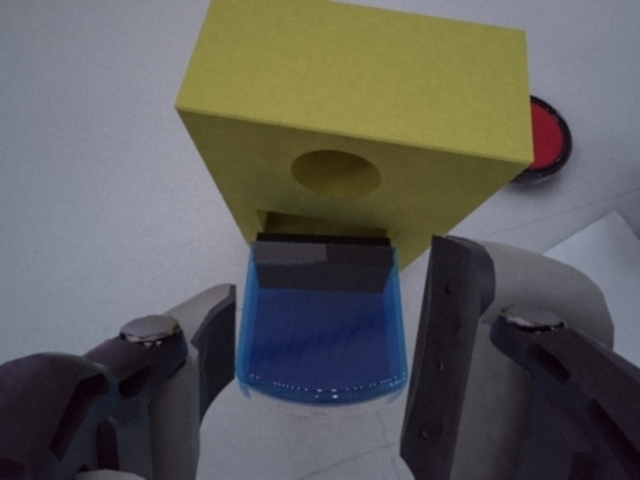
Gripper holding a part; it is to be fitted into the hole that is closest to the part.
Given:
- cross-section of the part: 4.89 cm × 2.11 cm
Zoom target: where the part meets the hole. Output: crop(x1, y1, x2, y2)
crop(170, 140, 460, 430)
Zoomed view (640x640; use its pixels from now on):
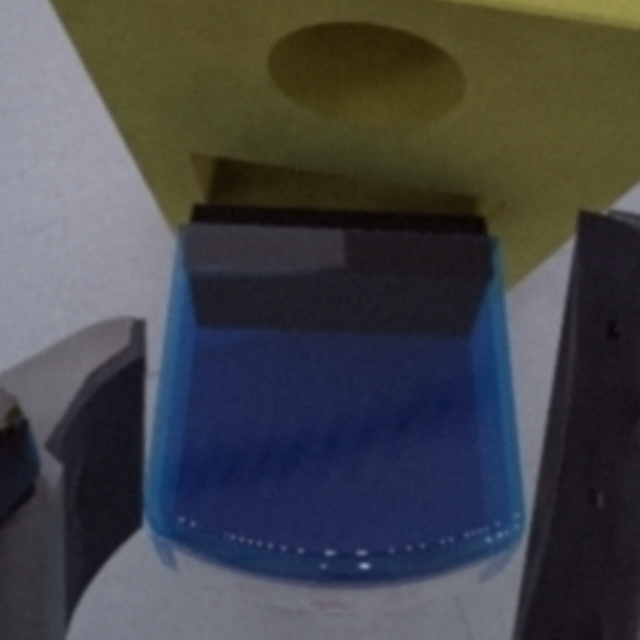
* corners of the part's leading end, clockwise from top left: (193, 199), (485, 211), (465, 279), (202, 268)
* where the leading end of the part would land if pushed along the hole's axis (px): (344, 196)
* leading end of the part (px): (337, 241)
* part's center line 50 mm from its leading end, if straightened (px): (287, 564)
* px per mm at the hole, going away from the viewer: 2.0
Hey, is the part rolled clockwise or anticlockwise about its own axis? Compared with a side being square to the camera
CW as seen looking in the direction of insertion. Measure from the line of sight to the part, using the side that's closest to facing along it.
clockwise
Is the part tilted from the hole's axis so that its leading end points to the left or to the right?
left
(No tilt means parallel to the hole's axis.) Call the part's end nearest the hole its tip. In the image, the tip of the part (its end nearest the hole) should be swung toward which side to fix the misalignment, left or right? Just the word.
right
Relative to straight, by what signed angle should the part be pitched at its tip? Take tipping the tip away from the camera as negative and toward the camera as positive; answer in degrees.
+24°
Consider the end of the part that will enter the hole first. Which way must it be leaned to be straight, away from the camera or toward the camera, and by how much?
Toward the camera, 24°
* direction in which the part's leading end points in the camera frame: [0.02, -0.74, 0.67]
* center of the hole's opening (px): (343, 202)
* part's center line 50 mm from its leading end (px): (331, 551)
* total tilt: 24°
